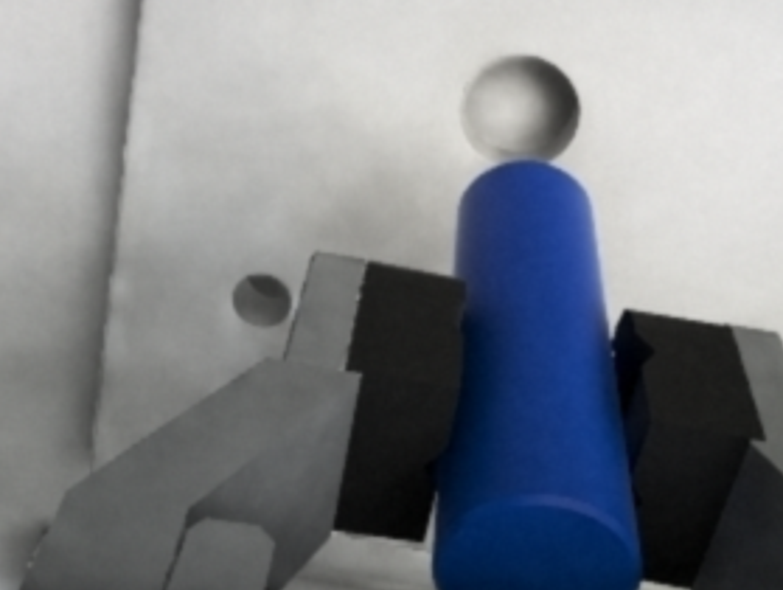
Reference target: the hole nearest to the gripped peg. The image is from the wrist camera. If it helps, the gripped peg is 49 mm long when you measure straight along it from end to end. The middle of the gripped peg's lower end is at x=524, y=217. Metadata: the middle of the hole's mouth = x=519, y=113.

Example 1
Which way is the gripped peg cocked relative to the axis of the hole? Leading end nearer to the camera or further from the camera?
nearer

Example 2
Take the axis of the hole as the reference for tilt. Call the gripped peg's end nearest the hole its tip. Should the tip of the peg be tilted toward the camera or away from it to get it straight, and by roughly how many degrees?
Away from the camera, 8.8°

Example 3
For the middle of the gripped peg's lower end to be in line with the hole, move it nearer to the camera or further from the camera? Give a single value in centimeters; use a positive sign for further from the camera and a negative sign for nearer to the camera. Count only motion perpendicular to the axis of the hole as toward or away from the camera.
-0.28

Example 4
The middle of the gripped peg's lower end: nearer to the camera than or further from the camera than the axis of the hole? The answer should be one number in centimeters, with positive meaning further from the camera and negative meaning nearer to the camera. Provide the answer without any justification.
+0.28
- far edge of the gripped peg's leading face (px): x=527, y=273
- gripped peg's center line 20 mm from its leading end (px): x=528, y=328
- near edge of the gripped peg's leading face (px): x=522, y=158
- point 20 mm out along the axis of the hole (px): x=521, y=165
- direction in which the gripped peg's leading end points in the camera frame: [0.03, -0.41, 0.91]
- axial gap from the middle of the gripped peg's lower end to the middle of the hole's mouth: 2.95 cm
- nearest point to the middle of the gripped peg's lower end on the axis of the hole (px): x=522, y=195
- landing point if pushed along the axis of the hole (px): x=520, y=131
